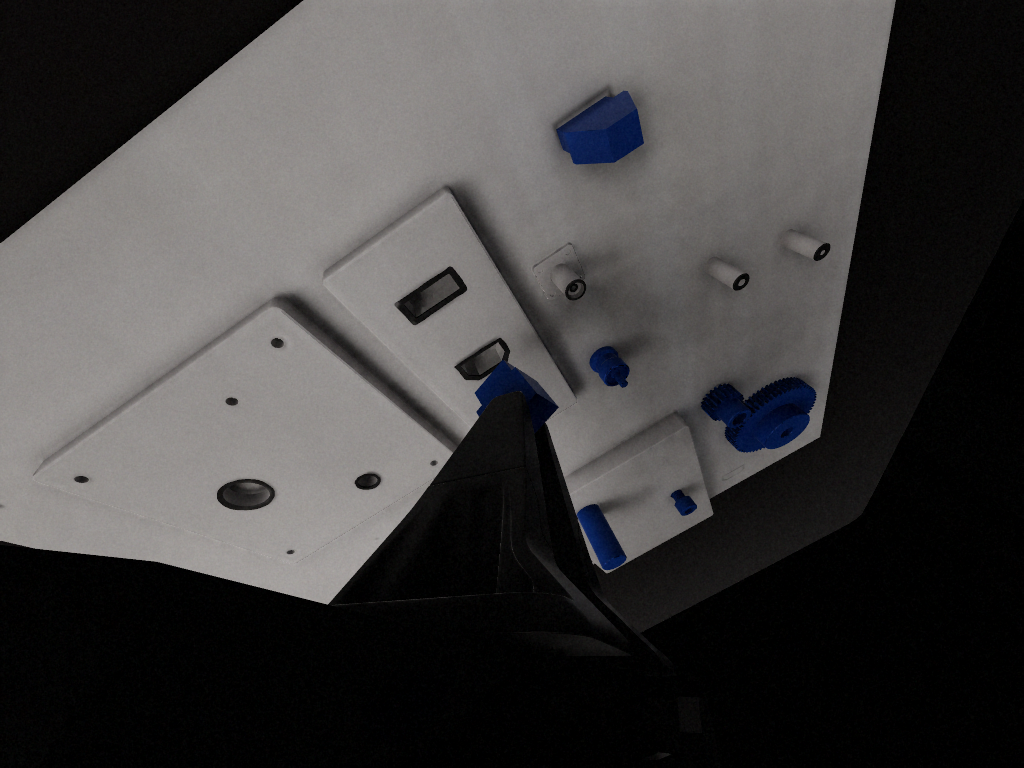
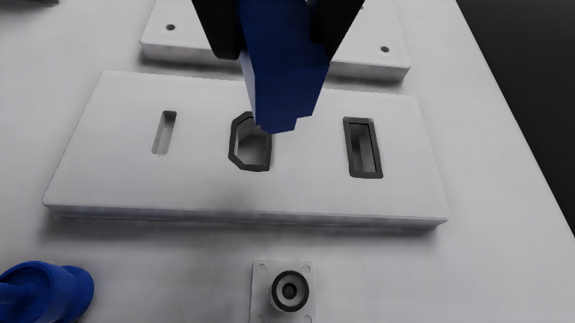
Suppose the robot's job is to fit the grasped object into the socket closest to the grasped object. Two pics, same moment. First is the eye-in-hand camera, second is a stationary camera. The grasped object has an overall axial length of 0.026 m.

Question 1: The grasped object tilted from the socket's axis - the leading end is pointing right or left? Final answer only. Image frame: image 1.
Left
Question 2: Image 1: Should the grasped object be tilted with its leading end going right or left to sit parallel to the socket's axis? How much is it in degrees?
Right, 7°
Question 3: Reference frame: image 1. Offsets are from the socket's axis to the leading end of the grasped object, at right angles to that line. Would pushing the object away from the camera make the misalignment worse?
No
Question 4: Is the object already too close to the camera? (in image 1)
Yes
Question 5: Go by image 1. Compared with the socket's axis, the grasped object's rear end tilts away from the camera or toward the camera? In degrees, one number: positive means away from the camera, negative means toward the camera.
-1
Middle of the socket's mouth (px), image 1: (485, 362)
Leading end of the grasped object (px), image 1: (496, 380)
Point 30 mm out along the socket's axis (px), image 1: (506, 409)
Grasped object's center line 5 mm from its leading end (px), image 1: (501, 388)
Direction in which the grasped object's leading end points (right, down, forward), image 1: [-0.41, -0.55, 0.73]
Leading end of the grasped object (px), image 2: (270, 105)
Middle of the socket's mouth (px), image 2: (250, 139)
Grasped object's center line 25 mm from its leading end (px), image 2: (277, 24)
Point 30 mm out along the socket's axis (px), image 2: (249, 67)
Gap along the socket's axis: 20 mm
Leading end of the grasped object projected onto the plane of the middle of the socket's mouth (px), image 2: (267, 145)
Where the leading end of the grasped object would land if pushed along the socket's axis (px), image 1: (482, 351)
